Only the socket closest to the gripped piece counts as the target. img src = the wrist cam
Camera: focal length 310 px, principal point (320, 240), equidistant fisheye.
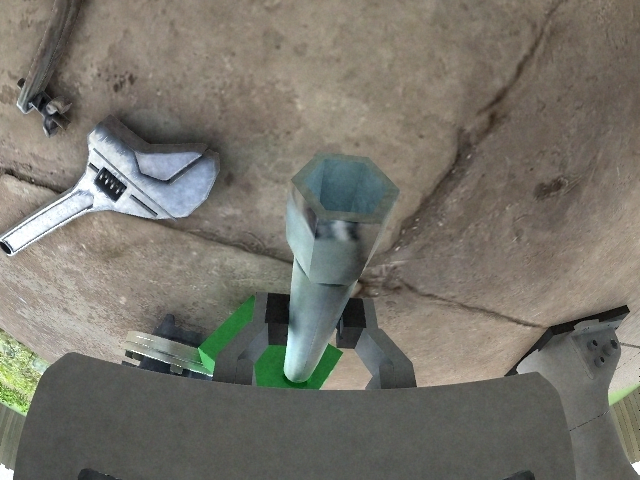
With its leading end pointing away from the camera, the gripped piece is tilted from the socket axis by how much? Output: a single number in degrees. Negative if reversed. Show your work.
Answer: Leading end at (298, 369)
50 mm back along its center line: (302, 351)
If it were straight, that would be at (308, 337)
The difference has a component of 13.8 px towards the camera
At about 1.41 px/mm, that's 13.8 / 1.41 = 9.8 mm
Its rear end leans asin(9.8 / 50) = 11° that way, so its leading end points away from the camera
So: 11
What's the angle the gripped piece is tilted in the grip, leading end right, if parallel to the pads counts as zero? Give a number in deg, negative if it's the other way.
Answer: 0
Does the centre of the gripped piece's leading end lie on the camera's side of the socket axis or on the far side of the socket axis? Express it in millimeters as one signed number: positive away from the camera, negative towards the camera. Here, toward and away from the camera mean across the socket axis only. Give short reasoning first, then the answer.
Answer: Leading end at (298, 369), socket at (296, 374)
Gap along the axis ≈ 6.0 mm
Pushed straight in, it lands at (297, 372)
Its miss has a component of 2.0 px away from the camera
Scale that way ≈ 1.16 px/mm
Offset = 2.0 / 1.16 = 1.7 mm
So: 1.7
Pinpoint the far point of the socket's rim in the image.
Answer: (301, 361)
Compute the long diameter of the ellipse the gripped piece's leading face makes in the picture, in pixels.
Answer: 29
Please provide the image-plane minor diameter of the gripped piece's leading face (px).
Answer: 27
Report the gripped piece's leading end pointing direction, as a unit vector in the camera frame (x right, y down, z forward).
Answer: [-0.12, 0.59, 0.80]
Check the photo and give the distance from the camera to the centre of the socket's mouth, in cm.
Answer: 24.4 cm
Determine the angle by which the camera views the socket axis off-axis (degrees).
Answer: 23
